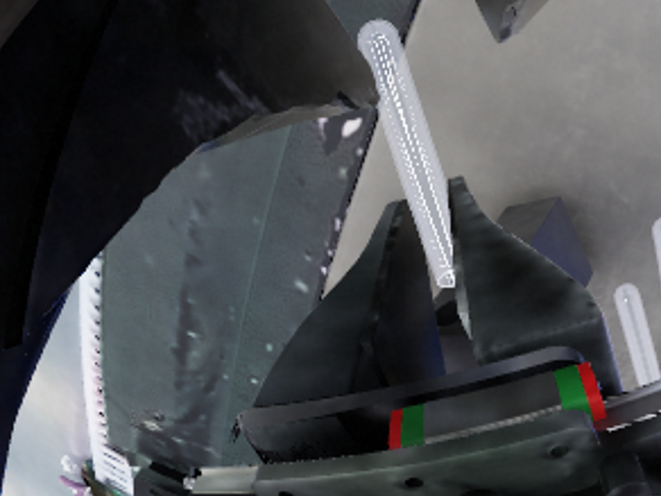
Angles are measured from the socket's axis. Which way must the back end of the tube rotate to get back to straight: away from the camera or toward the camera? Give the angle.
Toward the camera, 3°
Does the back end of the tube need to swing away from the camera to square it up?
No
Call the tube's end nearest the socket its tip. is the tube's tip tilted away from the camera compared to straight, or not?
no
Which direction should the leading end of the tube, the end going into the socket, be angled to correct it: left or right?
right
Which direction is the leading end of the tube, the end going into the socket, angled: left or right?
left
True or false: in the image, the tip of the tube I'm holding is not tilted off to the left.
False
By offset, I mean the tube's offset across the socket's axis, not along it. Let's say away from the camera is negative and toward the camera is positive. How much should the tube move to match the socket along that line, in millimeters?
-3.0 mm
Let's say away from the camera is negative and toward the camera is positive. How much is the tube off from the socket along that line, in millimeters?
+3.0 mm
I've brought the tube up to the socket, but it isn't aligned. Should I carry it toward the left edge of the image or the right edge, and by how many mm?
The left edge, 6.2 mm
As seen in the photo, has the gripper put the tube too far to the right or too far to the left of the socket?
It has put it too far to the right.
